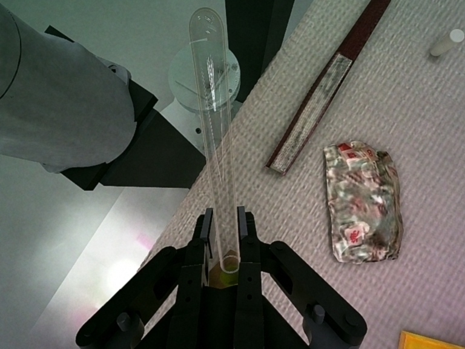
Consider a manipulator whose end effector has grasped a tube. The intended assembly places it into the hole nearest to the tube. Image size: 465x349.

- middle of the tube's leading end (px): (230, 264)
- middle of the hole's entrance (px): (232, 275)
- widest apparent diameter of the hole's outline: 20 px
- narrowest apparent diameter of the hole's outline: 17 px
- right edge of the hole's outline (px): (242, 274)
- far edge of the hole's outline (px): (231, 267)
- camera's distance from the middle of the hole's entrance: 22.7 cm
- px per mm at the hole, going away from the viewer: 0.8
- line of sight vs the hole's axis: 40 degrees
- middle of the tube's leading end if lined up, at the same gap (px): (231, 262)
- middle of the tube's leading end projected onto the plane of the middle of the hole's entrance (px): (232, 277)
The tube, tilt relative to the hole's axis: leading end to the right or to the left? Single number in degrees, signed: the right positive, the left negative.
0
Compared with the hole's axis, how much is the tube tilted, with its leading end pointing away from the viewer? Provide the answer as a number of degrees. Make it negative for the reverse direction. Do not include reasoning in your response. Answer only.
4
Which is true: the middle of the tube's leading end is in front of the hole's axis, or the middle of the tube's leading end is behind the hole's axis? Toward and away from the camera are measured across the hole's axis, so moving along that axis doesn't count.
in front
